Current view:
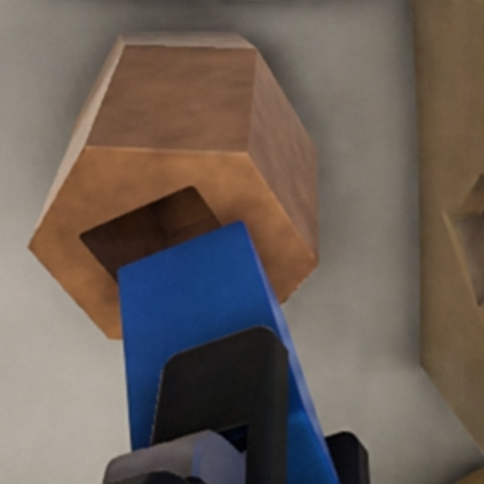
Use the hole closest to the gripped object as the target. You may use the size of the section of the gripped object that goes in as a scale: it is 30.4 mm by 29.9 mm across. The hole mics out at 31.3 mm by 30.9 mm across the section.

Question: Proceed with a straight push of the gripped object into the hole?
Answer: Not yet. Swing the gripped object's rear end 11° left and 9° away from the camera, pivoting on its leading end. Twist it 10° counterclockwise, as seen from its rear end. Move the gripped object 0.86 cm left and 0.45 cm toward the camera. Then guide it straight in.
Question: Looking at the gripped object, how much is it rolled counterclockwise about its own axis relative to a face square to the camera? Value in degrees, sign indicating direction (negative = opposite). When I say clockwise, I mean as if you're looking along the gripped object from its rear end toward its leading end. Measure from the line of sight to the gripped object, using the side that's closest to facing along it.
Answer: +12
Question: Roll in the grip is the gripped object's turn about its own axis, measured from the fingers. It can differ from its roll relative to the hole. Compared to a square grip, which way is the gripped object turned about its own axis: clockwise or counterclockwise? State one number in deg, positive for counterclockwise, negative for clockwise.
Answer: -10
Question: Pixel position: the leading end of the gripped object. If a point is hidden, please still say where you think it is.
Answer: (202,291)
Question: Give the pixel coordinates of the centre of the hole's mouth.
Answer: (169,258)
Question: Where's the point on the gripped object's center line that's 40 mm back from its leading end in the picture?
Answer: (227,416)
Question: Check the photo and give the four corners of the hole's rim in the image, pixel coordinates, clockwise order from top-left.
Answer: (75,234), (193,184), (262,281), (149,321)
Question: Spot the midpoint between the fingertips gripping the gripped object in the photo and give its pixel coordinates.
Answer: (267,405)
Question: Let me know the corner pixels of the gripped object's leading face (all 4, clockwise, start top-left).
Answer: (114,266), (242,217), (284,314), (166,358)
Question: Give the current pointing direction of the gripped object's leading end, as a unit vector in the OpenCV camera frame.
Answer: [-0.14, -0.49, 0.86]
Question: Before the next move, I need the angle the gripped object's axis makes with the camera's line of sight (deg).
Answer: 37°
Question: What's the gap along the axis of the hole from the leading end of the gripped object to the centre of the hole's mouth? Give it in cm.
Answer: 0.44 cm
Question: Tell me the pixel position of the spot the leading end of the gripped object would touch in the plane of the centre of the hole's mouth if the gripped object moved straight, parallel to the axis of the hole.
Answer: (204,278)
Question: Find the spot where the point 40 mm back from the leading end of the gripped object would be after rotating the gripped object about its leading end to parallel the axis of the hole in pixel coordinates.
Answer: (182,433)
